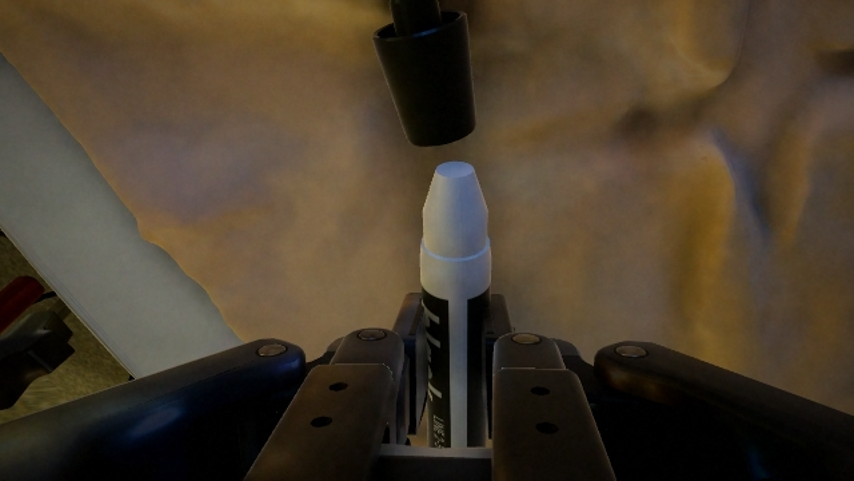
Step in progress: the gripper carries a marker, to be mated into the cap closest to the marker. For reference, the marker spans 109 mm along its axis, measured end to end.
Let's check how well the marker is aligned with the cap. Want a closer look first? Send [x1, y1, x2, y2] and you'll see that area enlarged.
[320, 60, 620, 360]
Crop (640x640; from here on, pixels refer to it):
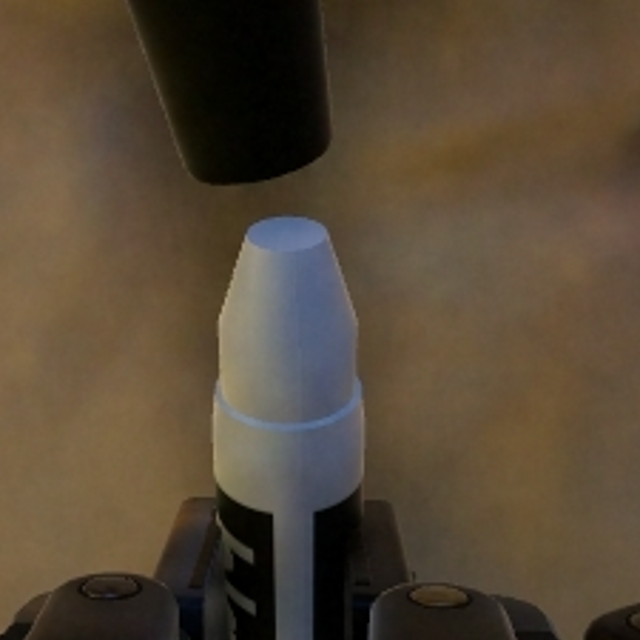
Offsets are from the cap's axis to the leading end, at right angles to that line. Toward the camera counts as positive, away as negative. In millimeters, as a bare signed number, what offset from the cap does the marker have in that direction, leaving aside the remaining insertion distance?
10.1
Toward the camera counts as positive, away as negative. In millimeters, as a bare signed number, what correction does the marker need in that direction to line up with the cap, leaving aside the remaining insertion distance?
-10.1
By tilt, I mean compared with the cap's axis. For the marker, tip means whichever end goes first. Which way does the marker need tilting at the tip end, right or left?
Left
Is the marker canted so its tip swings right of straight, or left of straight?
Right
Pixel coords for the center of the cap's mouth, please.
(258, 152)
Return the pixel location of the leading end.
(286, 233)
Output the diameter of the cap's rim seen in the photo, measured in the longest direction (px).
141 px
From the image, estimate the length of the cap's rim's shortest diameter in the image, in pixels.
52 px
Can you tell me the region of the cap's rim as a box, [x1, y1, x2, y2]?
[190, 123, 328, 183]
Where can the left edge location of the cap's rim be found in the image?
(190, 168)
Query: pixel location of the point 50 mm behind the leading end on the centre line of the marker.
(289, 607)
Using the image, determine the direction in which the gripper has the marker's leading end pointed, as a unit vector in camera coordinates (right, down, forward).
[-0.04, -0.84, -0.54]
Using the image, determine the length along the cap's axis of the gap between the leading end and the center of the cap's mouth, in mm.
4.9 mm
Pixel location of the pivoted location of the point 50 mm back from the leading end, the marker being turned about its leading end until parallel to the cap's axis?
(364, 598)
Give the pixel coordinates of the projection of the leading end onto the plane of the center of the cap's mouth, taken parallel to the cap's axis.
(277, 187)
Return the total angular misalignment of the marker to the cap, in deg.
11°
